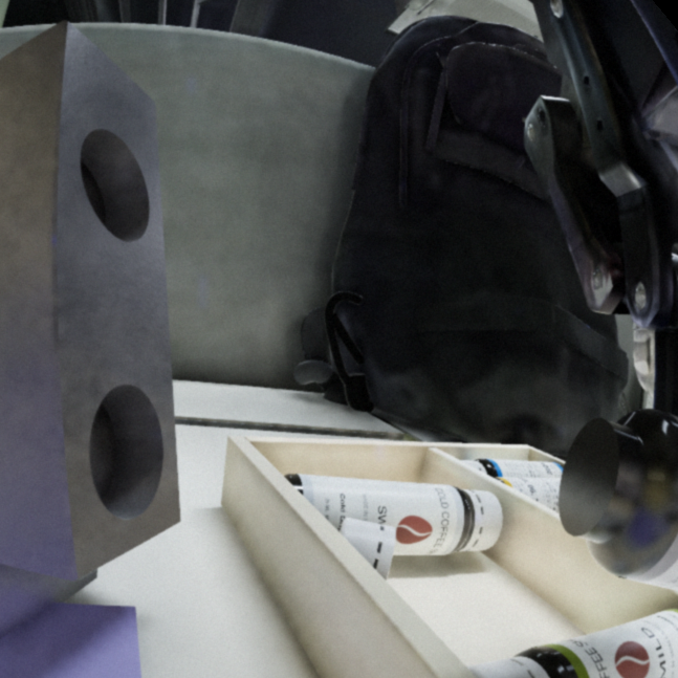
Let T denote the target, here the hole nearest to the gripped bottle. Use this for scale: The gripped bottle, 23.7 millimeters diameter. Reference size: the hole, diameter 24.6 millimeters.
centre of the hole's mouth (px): x=131, y=451
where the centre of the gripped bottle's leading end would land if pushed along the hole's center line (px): x=108, y=481
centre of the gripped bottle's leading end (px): x=586, y=476
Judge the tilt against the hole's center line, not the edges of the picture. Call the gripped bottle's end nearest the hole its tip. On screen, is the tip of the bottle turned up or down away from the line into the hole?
up
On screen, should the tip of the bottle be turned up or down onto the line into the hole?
down
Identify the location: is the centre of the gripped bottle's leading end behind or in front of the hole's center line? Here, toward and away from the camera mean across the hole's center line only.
in front
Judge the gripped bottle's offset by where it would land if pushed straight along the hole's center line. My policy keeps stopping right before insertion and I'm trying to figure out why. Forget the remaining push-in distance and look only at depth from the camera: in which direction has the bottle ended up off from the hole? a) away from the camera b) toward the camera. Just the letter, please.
b
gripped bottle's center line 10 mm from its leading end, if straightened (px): x=641, y=472
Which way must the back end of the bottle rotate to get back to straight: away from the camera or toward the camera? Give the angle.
Toward the camera, 5.7°
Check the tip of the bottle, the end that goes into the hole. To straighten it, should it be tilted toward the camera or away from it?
Away from it
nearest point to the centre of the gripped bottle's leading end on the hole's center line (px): x=567, y=440
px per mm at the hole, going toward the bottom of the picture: 5.5
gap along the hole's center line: 73.4 mm
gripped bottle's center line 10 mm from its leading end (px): x=635, y=492
